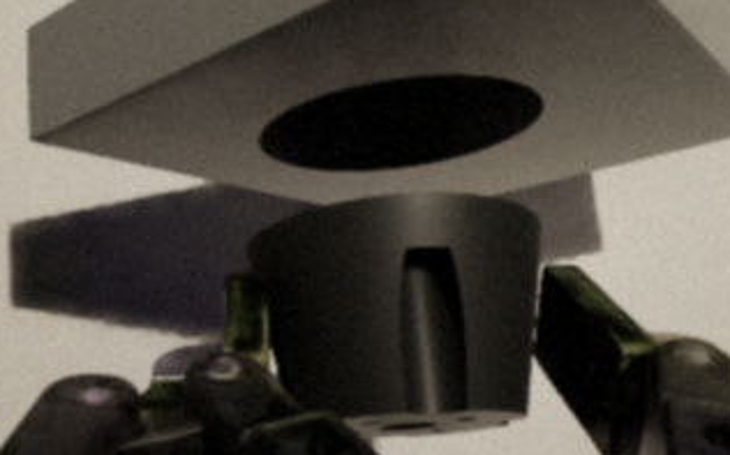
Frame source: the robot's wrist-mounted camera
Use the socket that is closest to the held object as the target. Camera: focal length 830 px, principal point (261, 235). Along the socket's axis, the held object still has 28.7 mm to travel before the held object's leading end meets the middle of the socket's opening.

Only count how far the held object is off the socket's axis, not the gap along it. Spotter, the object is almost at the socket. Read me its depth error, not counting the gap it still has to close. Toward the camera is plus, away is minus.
+8.4 mm
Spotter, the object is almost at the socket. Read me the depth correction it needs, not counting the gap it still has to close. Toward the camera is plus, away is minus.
-8.4 mm
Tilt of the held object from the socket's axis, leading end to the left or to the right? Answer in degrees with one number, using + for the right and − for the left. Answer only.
0
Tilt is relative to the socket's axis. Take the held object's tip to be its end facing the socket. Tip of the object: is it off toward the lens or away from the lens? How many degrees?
Away from the lens, 8°
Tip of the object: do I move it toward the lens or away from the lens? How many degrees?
Toward the lens, 8°
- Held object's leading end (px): (390, 247)
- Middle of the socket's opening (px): (397, 130)
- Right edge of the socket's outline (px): (542, 111)
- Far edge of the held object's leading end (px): (396, 285)
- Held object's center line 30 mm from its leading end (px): (404, 387)
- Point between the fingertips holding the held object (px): (396, 300)
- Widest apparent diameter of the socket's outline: 286 px
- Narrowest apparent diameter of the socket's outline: 89 px
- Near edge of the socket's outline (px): (393, 79)
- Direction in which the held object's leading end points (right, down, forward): [-0.05, -0.94, 0.33]
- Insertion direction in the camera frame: [-0.08, -0.98, 0.21]
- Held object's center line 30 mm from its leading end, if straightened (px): (406, 388)
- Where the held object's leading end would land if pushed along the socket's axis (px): (376, 121)
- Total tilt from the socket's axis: 8 deg
